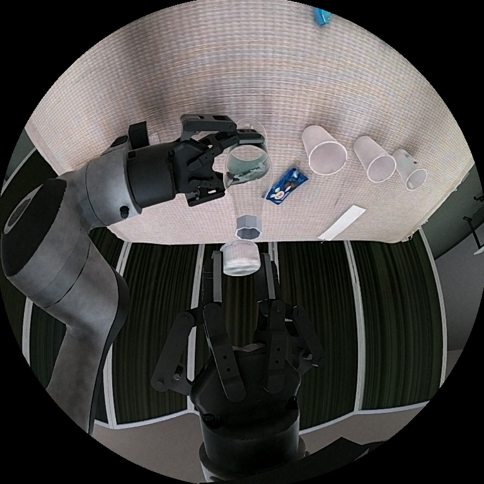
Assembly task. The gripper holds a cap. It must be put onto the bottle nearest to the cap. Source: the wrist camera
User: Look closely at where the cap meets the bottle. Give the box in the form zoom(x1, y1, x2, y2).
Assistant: zoom(190, 180, 290, 280)
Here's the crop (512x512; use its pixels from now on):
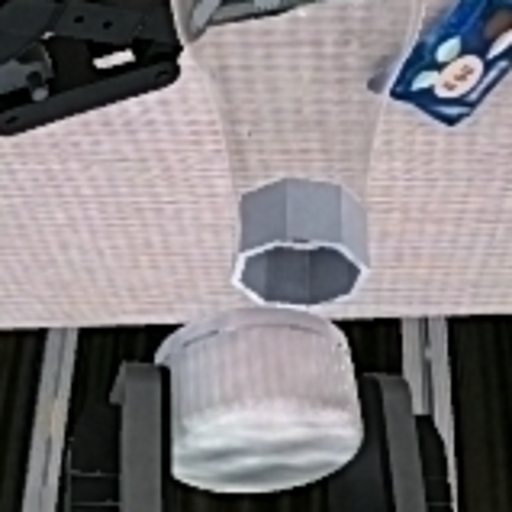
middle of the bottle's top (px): (299, 276)
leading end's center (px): (251, 360)
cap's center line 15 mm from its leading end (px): (260, 445)
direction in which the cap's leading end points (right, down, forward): [-0.10, -0.83, 0.54]
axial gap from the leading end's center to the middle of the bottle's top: 24 mm
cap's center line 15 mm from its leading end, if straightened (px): (248, 448)
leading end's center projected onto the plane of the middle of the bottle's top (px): (255, 237)

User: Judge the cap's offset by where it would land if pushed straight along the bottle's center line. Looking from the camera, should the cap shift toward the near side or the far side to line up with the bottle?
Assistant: Far side

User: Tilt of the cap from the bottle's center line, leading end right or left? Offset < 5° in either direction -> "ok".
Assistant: left

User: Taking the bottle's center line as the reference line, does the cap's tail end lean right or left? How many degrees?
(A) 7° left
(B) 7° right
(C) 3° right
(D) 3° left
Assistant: B

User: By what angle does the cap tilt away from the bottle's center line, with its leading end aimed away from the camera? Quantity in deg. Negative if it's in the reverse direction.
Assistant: 5
